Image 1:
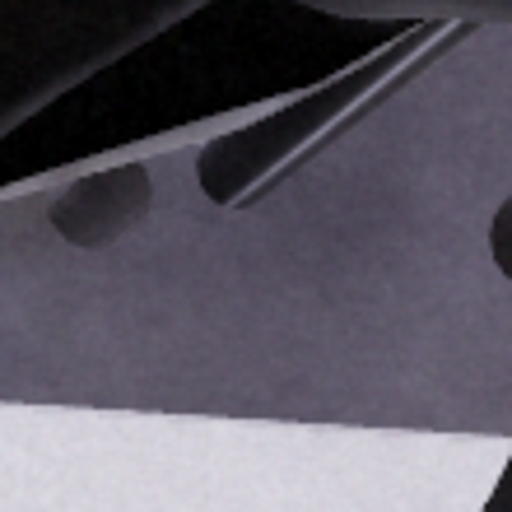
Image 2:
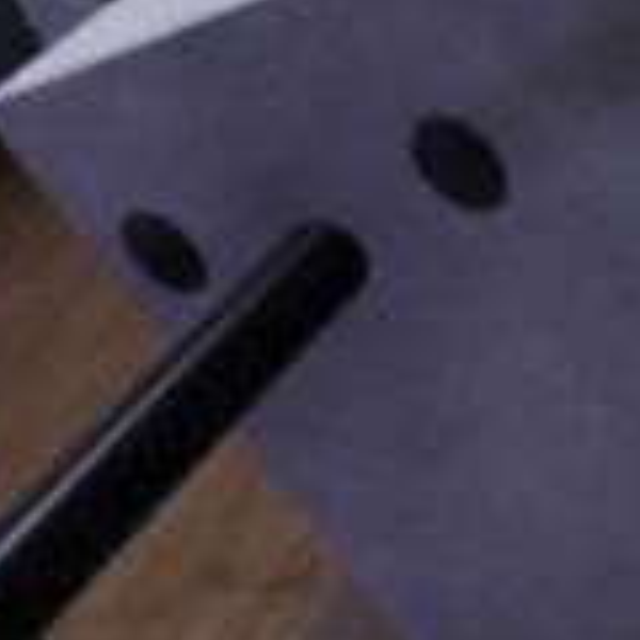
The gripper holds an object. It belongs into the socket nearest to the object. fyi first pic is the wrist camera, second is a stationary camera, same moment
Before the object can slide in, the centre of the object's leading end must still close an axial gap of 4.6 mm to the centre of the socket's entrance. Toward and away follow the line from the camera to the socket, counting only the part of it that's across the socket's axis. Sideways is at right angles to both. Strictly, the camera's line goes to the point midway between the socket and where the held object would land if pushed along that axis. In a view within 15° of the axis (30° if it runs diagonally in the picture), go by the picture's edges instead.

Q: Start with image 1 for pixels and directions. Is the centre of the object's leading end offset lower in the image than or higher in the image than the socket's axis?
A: Higher
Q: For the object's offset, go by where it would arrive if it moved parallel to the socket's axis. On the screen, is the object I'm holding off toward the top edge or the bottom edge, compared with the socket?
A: top
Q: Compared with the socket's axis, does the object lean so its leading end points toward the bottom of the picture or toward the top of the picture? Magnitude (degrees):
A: Down, 3.9°
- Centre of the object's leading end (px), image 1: (229, 174)
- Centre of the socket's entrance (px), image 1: (99, 196)
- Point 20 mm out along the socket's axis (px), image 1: (209, 94)
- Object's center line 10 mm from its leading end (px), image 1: (301, 114)
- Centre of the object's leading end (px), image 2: (340, 244)
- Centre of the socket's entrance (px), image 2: (458, 164)
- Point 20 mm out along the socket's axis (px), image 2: (210, 400)
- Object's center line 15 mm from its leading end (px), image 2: (152, 440)
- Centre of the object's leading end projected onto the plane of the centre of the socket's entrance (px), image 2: (392, 195)
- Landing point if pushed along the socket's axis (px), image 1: (204, 195)
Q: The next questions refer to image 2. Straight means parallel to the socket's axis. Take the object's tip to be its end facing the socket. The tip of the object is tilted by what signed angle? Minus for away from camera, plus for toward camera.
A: +4.8°
